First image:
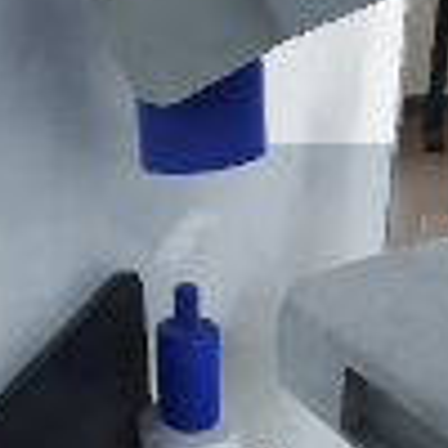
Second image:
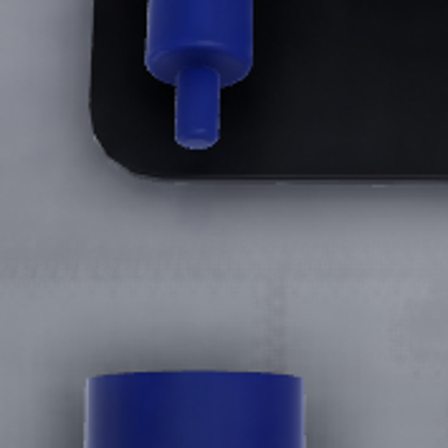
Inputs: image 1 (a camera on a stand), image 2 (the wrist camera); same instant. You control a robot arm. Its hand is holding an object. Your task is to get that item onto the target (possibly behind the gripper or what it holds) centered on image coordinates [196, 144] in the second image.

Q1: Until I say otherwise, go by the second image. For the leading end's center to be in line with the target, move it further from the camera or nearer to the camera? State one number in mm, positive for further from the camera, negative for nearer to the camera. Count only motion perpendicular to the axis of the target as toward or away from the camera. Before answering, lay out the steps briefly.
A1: The second image: leading end at [195, 380], target at [196, 144]
The first image: leading end at [201, 156], target at [185, 285]
Let g be the gap along the axis, d the offset away from the second image's camera, and s the offset to the right in the second image
s ≈ 0.2 mm
In the second image it looks 20.6 mm out along the axis: 0.94 g + 0.33 d = 20.6
In the first image it looks 3.1 mm across the axis (right is positive): -0.95 d - 0.31 s = 3.1
Solving: g = 23.1 mm, d = -3.3 mm
=> 3.3
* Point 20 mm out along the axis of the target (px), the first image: [181, 174]
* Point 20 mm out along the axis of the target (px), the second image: [193, 350]
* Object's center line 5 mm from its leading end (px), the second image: [194, 441]
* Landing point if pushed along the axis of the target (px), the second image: [198, 132]
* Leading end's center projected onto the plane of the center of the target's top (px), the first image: [205, 287]
